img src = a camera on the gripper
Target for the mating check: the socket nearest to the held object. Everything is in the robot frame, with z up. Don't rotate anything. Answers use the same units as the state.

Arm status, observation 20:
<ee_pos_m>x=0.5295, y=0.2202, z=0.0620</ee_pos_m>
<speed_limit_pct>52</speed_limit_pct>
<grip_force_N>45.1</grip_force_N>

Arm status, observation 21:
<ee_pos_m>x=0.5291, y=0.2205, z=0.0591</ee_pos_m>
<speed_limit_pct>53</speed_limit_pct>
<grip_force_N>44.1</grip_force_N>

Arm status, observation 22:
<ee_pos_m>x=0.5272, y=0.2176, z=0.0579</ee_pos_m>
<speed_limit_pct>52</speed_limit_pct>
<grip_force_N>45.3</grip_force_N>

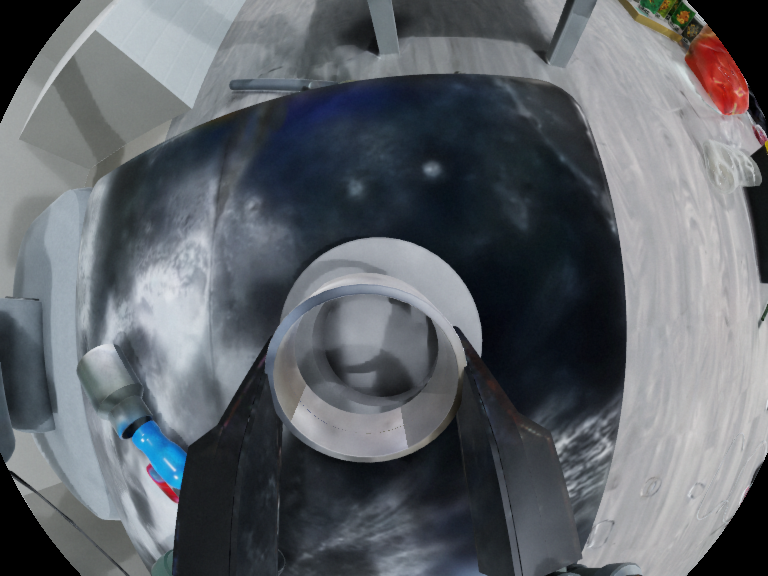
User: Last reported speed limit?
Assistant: 52%
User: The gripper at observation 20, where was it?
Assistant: x=0.5295, y=0.2202, z=0.0620
